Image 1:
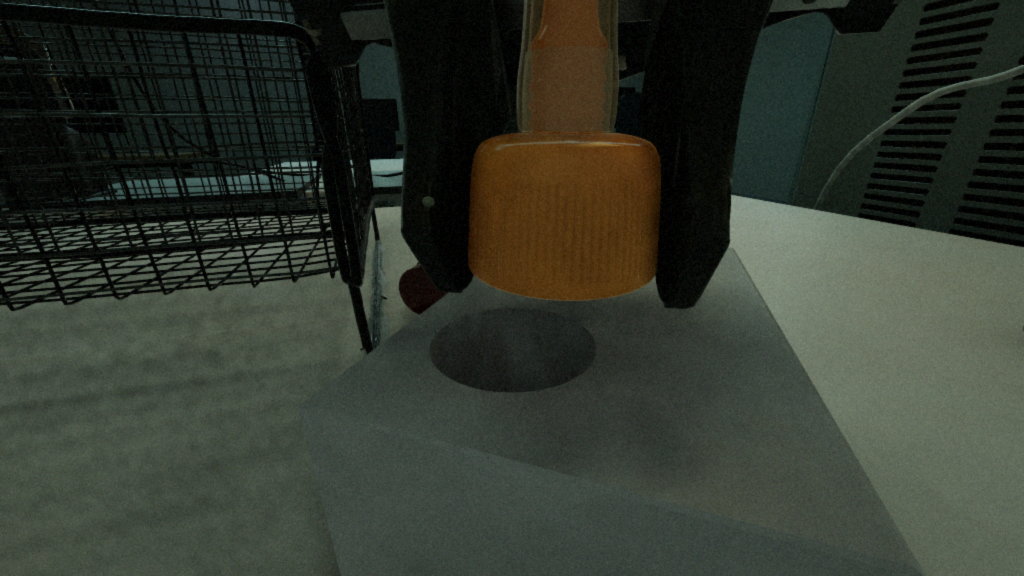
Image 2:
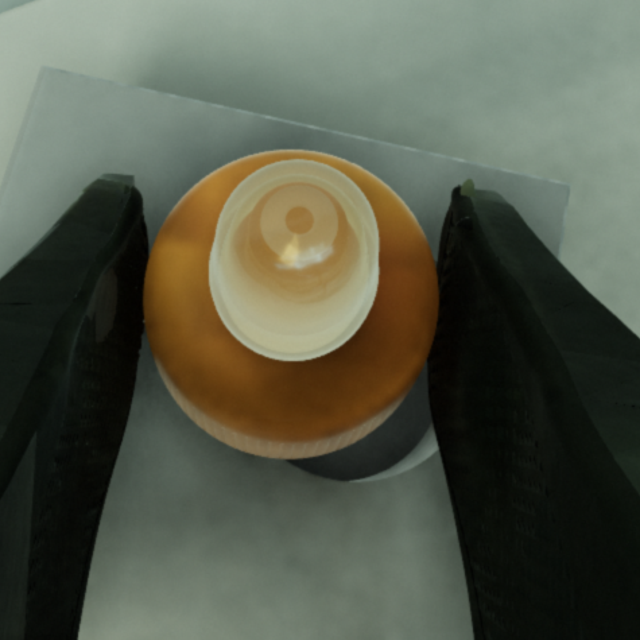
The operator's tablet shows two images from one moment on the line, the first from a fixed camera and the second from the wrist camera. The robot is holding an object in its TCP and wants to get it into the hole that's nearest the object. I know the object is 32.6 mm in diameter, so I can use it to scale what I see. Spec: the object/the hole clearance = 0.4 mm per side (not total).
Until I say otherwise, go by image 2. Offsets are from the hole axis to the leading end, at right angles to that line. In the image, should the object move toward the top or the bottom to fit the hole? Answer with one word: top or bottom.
bottom

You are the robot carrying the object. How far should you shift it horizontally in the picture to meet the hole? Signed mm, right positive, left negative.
+9 mm

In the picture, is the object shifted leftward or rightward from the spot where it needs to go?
It's shifted leftward.
